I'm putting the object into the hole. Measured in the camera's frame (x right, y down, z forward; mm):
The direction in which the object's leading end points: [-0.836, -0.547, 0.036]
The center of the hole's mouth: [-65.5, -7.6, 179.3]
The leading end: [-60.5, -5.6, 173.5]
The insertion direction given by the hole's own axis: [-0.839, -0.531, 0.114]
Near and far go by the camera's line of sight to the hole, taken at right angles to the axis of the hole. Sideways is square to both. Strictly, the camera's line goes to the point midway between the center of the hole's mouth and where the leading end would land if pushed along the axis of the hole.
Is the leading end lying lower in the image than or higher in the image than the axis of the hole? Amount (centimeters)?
Higher, 0.01 cm
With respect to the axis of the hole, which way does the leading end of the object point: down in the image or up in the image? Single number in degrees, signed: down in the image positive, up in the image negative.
0
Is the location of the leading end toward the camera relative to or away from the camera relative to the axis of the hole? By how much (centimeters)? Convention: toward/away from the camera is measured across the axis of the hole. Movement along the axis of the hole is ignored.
Toward, 0.52 cm
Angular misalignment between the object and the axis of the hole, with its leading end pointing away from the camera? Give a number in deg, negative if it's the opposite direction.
-5
